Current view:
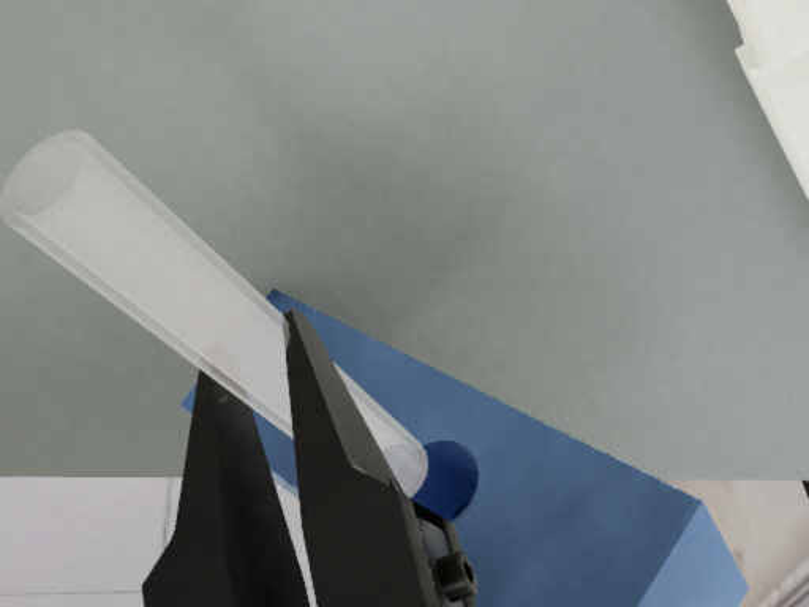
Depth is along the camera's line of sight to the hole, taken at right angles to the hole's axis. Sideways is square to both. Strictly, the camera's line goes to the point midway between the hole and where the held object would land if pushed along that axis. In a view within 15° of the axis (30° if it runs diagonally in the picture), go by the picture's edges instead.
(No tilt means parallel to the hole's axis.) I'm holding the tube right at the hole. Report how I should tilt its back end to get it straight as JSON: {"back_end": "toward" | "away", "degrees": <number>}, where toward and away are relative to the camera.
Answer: {"back_end": "away", "degrees": 5}

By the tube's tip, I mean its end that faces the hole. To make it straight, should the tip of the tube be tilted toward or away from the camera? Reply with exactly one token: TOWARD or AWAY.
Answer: TOWARD

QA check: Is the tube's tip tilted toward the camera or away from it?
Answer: The tip is tilted 5° away from the camera.

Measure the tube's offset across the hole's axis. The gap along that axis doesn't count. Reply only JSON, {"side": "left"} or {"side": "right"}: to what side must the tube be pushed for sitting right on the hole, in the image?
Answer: {"side": "right"}

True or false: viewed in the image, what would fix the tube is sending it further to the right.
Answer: True

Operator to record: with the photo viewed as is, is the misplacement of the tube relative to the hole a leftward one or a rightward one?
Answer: Leftward
